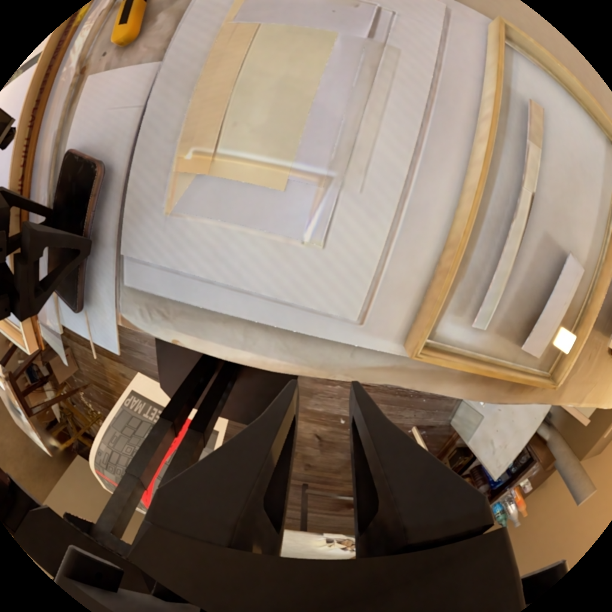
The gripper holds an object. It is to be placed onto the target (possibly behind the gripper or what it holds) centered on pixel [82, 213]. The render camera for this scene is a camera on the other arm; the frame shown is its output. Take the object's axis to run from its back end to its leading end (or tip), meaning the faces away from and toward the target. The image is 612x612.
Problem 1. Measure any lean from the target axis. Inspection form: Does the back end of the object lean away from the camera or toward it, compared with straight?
The back end leans 5° away from the camera.
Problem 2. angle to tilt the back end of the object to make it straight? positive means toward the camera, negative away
+5°
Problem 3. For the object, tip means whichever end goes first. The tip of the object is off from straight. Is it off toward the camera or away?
toward
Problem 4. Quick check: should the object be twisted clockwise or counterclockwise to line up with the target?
counterclockwise
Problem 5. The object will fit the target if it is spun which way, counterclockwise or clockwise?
counterclockwise
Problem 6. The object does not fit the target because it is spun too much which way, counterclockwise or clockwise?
clockwise
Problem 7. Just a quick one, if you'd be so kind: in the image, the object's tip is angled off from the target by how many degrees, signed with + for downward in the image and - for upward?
+2°
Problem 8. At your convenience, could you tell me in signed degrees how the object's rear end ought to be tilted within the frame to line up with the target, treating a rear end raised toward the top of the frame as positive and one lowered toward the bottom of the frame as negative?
-2°
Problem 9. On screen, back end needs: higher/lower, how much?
Lower, 2°
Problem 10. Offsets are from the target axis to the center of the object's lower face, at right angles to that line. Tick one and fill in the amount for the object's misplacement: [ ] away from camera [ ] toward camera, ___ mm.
Away from camera, 14.6 mm
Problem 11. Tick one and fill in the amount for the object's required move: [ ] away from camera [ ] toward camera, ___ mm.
Toward camera, 14.6 mm
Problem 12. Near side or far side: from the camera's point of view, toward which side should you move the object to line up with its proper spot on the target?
Near side
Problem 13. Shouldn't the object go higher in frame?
Yes
